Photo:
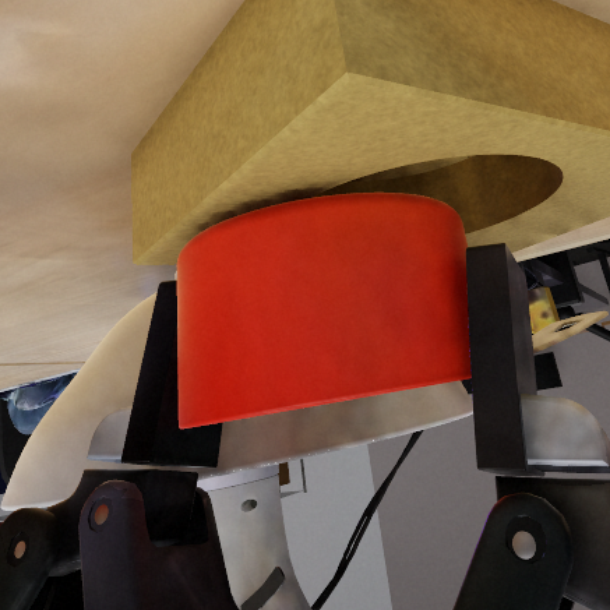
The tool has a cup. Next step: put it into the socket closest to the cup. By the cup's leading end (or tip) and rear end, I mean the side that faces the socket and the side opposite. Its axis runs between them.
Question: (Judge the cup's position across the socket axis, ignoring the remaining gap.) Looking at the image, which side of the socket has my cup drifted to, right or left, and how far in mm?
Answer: Left, 22.8 mm
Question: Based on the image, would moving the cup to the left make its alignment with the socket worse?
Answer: Yes
